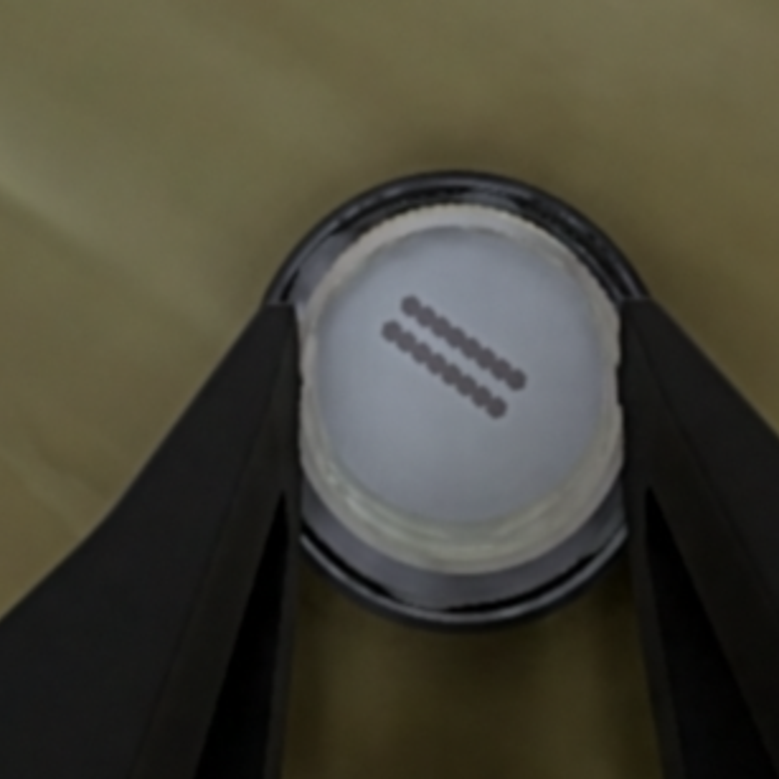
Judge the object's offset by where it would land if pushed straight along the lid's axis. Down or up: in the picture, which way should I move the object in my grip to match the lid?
down
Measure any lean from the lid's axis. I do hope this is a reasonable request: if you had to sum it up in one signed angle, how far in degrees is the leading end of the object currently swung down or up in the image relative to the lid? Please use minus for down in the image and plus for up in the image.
+12.2°
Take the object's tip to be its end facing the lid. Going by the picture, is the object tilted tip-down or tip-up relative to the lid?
tip-up
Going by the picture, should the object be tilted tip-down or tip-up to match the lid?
tip-down
